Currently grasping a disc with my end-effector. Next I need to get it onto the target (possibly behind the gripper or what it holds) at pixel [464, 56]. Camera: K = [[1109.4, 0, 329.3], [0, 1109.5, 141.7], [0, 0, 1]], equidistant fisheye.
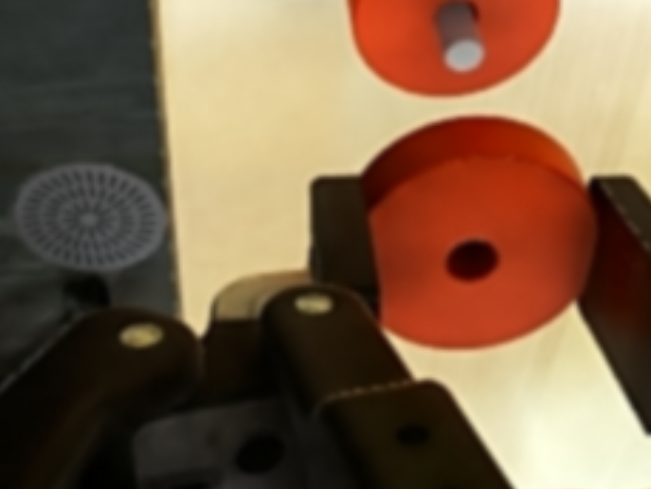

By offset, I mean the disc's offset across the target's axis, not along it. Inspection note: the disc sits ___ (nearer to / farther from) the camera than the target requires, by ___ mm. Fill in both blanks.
Farther from, 5 mm
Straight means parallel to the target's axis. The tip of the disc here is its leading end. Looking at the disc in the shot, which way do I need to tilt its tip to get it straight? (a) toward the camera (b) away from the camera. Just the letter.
a
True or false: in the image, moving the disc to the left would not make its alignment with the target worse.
False
